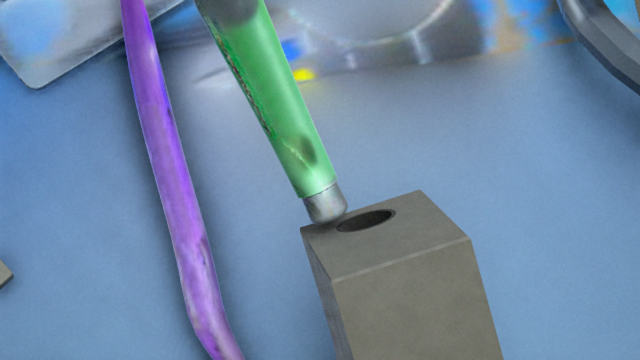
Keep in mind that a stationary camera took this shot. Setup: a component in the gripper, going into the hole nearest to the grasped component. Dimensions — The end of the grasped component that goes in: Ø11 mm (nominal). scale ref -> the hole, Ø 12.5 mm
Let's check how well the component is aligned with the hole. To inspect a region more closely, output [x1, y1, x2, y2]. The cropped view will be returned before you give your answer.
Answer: [220, 50, 420, 250]
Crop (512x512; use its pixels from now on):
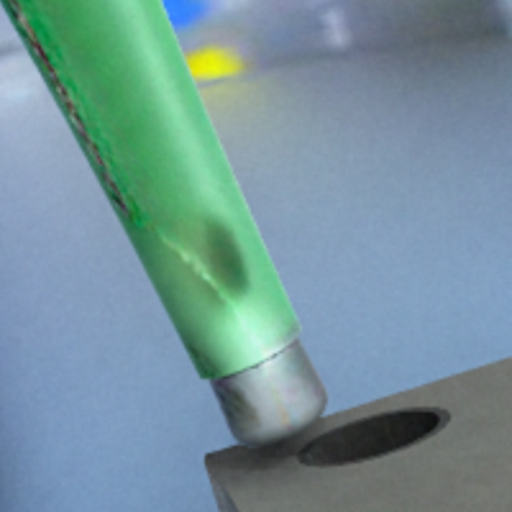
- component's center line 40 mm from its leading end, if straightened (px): x=165, y=16
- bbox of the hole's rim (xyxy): [307, 410, 440, 462]
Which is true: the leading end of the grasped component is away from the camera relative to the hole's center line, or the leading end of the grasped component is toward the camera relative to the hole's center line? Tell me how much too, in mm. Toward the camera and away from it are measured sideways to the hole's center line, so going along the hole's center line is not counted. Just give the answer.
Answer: away, 2 mm
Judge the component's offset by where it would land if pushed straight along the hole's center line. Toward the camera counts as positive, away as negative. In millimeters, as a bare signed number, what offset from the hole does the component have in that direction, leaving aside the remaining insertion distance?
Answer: -2
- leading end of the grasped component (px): x=287, y=429
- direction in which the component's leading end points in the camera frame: [0.42, 0.88, 0.21]
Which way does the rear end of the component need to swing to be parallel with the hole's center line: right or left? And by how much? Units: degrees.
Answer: right, 9°
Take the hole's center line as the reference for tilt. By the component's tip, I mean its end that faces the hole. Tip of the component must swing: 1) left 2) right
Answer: 1
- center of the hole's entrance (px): x=374, y=436
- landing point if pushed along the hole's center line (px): x=294, y=454
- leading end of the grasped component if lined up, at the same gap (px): x=366, y=411
